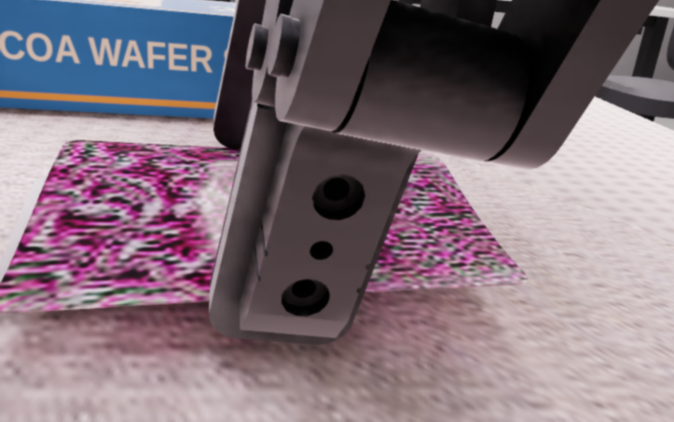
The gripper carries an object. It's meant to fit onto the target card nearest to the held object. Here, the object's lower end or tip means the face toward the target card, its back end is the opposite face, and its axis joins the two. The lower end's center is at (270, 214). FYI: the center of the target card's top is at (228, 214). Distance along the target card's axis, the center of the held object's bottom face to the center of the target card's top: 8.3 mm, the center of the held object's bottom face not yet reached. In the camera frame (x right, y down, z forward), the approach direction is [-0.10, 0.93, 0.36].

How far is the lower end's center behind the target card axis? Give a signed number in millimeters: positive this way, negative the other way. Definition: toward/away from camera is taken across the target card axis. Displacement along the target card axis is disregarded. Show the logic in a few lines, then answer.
Lower end at (270, 214), target card at (228, 214)
Gap along the axis ≈ 8.3 mm
Pushed straight on, it lands at (268, 250)
Its miss has a component of 35.5 px toward the viewer
Scale that way ≈ 1.94 px/mm
Offset = 35.5 / 1.94 = 18.3 mm
Answer: -18.3

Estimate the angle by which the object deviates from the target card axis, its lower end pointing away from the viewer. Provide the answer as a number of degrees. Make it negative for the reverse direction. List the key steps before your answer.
Lower end at (270, 214)
10 mm back along its center line: (273, 170)
If it were straight, that would be at (273, 167)
The difference has a component of 2.2 px toward the viewer
At about 1.7 px/mm, that's 2.2 / 1.7 = 1.3 mm
Its back end leans asin(1.3 / 10) = 7° that way, so its lower end points away from the viewer
Answer: 7

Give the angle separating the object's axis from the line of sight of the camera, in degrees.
59°

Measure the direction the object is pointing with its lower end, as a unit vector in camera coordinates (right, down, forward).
[-0.11, 0.87, 0.48]

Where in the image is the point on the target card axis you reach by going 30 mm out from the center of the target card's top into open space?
(231, 85)

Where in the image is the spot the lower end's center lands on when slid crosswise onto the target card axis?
(228, 180)
